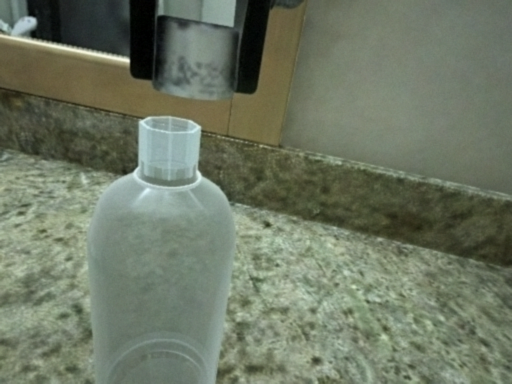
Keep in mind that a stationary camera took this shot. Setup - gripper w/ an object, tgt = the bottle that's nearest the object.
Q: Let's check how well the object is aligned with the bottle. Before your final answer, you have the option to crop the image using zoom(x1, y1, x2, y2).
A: zoom(70, 0, 260, 190)
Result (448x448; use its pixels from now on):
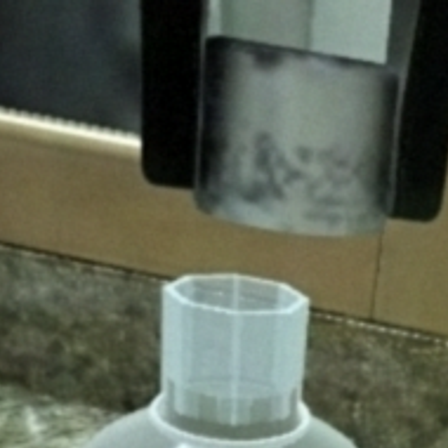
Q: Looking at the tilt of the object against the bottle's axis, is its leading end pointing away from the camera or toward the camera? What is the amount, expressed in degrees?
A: toward, 1.3°
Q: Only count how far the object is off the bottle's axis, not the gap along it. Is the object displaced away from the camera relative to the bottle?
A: No
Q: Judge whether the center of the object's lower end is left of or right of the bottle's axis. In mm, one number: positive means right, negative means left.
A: 7.3
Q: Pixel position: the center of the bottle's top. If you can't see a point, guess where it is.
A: (237, 292)
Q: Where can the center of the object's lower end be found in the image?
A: (290, 213)
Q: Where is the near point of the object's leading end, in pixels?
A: (292, 232)
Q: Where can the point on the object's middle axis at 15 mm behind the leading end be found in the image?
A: (299, 106)
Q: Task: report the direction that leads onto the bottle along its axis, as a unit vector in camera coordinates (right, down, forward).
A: [-0.16, 0.89, 0.43]
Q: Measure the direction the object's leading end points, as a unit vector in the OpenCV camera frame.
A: [-0.16, 0.90, 0.41]
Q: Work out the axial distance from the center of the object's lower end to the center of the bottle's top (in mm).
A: 15.0 mm
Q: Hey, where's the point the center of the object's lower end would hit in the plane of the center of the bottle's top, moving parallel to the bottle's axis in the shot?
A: (283, 310)
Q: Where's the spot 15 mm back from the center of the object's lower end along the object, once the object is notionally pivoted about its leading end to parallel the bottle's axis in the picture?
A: (299, 106)
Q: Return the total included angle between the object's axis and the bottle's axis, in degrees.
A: 1.3°
